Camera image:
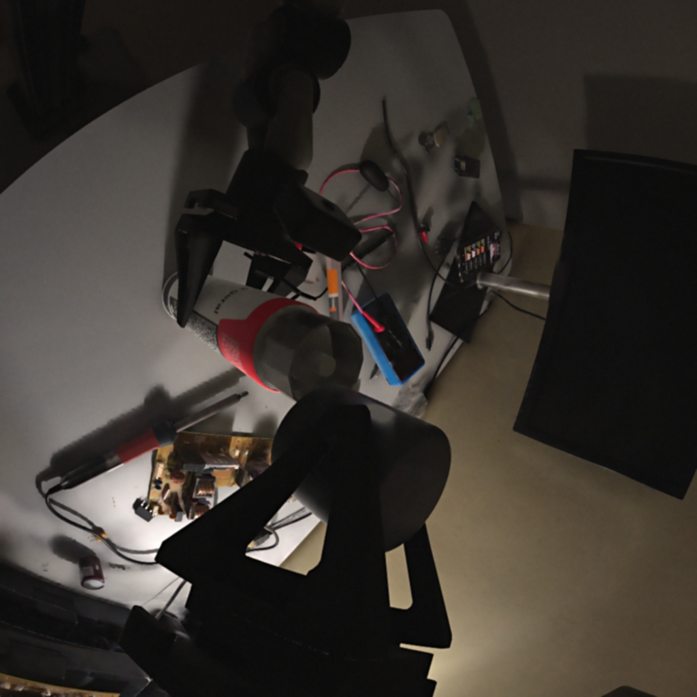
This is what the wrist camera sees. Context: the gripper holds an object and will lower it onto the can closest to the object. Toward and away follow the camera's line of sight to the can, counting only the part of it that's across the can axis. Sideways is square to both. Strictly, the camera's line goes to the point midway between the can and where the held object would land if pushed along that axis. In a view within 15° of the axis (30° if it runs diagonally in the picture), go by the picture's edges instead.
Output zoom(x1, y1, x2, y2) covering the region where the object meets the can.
zoom(160, 240, 490, 570)
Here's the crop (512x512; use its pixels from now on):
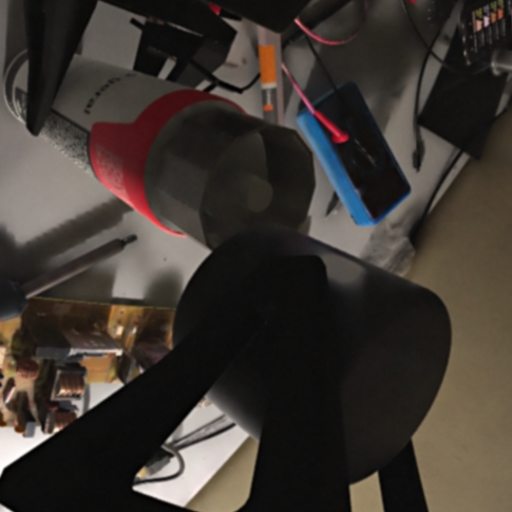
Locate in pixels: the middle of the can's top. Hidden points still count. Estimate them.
(262, 197)
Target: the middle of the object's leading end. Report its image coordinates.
(253, 314)
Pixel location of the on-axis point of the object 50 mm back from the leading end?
(391, 397)
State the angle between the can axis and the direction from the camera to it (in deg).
44.7°
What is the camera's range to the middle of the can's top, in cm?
17.3 cm
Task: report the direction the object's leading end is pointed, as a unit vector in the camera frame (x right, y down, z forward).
[-0.67, -0.21, 0.72]
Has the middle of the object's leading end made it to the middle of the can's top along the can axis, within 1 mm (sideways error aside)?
no
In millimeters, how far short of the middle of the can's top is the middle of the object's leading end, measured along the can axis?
22 mm
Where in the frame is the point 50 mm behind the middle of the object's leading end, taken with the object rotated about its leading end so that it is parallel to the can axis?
(390, 407)
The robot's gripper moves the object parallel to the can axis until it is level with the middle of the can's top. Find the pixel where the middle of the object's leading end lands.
(209, 282)
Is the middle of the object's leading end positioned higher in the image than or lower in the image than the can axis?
lower
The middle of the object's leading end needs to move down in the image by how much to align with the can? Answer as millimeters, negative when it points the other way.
-31
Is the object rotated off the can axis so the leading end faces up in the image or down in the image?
down
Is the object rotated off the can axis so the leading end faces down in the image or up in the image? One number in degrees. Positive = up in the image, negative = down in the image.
-2.6
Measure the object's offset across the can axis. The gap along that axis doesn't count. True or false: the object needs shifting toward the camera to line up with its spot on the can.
False
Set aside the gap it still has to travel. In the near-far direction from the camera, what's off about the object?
It's too near the camera.
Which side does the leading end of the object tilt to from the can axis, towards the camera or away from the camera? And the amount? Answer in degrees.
away, 2.7°
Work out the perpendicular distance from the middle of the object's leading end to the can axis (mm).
31 mm
